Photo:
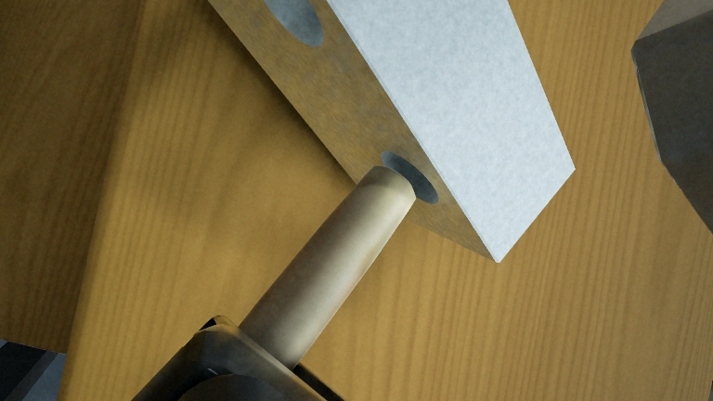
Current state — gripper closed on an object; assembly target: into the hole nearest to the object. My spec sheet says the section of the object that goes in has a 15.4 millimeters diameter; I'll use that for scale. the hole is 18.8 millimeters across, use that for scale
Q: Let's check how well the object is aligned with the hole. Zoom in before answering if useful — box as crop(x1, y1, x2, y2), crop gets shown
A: crop(140, 90, 440, 390)
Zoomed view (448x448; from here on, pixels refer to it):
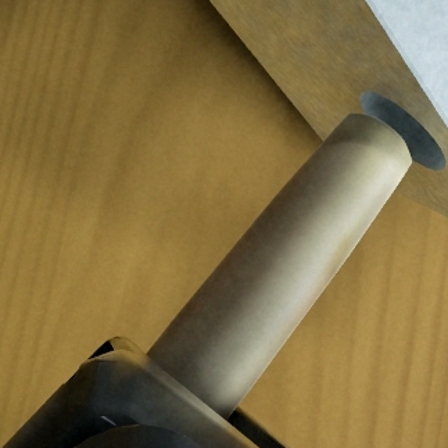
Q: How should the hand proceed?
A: Tilt the object's rear end 4 deg left, pivoting on its leading end. Move the object 2 mm right. Then guide it straight in.
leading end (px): (385, 131)
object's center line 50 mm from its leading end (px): (193, 377)
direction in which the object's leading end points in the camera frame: [0.61, -0.76, 0.21]
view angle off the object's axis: 72 deg
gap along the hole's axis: 2 mm
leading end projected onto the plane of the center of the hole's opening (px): (392, 123)
